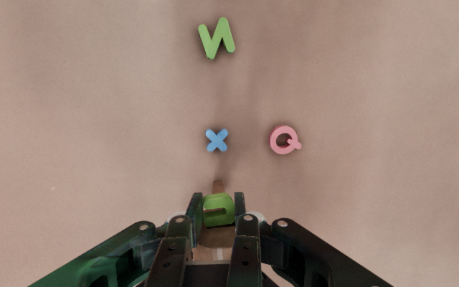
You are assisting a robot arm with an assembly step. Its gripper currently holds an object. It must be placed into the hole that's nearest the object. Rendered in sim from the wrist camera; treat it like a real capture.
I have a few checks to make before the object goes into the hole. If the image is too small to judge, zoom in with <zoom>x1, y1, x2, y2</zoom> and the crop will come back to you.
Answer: <zoom>180, 170, 280, 270</zoom>
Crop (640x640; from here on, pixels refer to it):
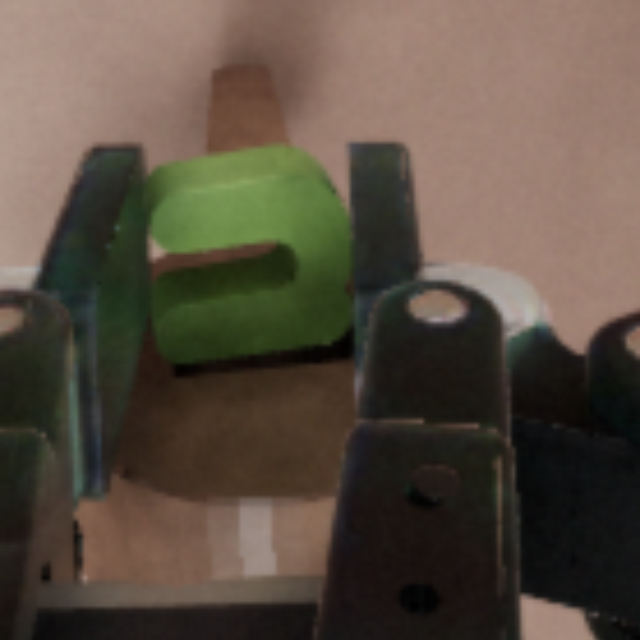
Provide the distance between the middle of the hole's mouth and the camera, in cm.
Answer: 17.8 cm
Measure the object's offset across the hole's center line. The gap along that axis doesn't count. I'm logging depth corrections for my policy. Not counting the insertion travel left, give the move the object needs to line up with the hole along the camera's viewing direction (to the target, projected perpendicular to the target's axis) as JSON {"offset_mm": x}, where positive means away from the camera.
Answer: {"offset_mm": 2}
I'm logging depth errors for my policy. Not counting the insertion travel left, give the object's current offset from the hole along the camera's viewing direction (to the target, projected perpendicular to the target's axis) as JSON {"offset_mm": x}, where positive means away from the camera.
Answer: {"offset_mm": -2}
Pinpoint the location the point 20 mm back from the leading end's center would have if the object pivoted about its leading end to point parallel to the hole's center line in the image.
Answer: (249, 191)
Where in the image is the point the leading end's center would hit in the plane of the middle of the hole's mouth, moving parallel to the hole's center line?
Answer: (258, 354)
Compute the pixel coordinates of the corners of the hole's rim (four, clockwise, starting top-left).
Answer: (169, 331), (365, 312), (375, 357), (168, 378)
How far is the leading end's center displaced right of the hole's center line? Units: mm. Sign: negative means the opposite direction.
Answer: -2
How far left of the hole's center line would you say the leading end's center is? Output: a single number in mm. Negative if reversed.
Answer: 2
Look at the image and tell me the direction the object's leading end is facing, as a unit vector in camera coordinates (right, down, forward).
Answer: [0.07, 0.97, 0.23]
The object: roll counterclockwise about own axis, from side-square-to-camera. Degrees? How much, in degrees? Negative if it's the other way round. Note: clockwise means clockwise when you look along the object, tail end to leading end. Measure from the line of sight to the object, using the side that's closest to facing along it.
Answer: 8
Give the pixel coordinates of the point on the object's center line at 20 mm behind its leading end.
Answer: (244, 189)
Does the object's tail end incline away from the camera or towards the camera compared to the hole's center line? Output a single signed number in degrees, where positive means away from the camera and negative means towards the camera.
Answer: 1
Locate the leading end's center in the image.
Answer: (257, 337)
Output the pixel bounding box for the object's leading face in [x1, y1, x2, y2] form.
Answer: [167, 301, 349, 375]
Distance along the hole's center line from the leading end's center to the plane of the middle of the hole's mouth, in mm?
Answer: 2 mm
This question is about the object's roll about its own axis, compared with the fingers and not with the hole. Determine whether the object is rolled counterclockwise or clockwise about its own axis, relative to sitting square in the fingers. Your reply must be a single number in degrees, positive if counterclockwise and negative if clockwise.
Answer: 13
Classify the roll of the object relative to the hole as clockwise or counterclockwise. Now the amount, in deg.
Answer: Counterclockwise, 8°
